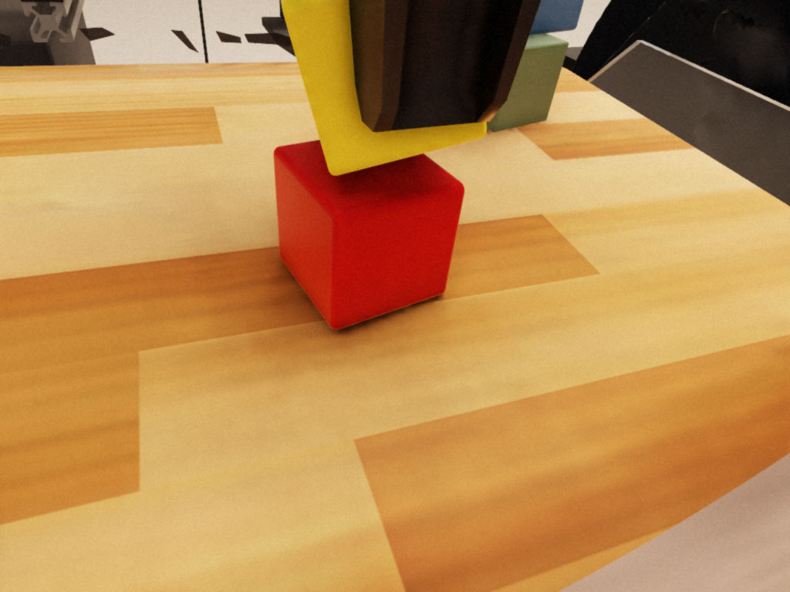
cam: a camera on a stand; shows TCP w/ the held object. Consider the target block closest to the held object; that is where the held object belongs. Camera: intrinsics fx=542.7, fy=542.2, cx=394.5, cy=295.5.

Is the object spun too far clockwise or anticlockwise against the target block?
clockwise
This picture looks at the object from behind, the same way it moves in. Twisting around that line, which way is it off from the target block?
Clockwise.
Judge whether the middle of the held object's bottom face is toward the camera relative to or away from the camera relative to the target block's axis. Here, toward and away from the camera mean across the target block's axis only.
Away
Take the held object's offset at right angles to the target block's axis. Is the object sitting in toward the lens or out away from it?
out
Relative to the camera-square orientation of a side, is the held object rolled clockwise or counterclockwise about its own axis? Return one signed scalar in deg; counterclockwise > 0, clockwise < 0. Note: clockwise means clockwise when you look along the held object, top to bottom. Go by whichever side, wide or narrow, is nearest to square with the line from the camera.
7
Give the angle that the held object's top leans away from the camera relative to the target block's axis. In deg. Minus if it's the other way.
-3
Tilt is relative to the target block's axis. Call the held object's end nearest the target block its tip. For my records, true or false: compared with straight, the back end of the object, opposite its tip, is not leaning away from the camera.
True
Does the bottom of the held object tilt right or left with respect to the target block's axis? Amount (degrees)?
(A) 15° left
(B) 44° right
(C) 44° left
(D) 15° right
D
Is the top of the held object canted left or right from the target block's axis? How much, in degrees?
15° left
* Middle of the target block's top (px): [367, 163]
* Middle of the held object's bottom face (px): [394, 126]
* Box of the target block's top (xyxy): [270, 124, 469, 215]
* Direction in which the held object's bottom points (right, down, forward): [0.17, 0.73, 0.67]
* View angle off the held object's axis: 65°
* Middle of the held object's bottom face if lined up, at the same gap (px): [369, 132]
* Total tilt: 15°
